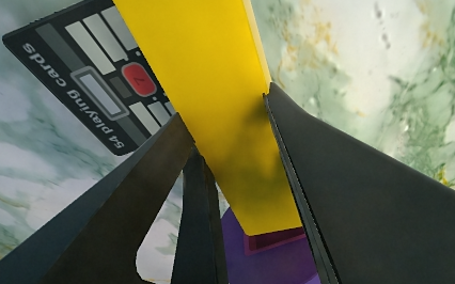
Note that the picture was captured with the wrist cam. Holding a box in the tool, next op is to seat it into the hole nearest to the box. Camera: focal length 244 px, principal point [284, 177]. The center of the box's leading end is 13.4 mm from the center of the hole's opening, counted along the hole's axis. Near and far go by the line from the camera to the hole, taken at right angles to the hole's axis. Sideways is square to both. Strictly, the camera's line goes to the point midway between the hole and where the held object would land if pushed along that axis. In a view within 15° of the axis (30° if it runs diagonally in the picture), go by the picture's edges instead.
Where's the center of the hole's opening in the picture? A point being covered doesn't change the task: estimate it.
[274, 223]
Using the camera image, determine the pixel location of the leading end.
[275, 214]
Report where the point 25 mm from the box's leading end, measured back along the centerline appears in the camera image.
[261, 178]
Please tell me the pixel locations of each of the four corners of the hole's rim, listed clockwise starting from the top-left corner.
[246, 215], [297, 198], [307, 232], [249, 251]
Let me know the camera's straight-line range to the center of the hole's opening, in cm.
13.8 cm
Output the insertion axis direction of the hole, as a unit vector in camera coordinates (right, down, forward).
[0.30, 0.69, 0.66]
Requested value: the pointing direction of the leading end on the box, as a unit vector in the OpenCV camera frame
[0.23, 0.73, 0.64]
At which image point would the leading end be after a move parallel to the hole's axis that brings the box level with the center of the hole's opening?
[283, 229]
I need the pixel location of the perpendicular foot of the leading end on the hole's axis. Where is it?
[266, 209]
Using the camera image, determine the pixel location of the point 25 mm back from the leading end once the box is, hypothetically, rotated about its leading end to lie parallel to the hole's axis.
[257, 180]
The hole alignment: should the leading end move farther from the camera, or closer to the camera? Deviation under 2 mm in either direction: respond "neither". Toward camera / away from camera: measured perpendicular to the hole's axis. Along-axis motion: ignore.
farther
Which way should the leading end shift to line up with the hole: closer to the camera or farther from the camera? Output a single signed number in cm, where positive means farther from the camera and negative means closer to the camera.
+0.6
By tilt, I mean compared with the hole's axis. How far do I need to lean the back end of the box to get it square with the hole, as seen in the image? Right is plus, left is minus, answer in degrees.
-4.5°
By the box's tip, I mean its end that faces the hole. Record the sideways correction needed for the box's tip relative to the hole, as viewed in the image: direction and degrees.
Right, 4.5°
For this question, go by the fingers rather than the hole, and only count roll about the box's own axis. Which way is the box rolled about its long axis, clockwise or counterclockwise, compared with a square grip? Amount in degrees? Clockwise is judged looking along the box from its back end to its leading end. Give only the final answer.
4.7° clockwise
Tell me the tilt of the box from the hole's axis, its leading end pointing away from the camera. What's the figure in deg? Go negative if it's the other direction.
-0.6
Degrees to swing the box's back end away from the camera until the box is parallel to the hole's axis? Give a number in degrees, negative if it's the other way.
-0.6
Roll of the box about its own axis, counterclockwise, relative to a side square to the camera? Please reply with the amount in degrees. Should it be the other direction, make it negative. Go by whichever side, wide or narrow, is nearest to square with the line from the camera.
-15.4
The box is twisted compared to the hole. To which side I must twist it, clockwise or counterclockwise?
Counterclockwise
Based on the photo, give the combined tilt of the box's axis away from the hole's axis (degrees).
4.6
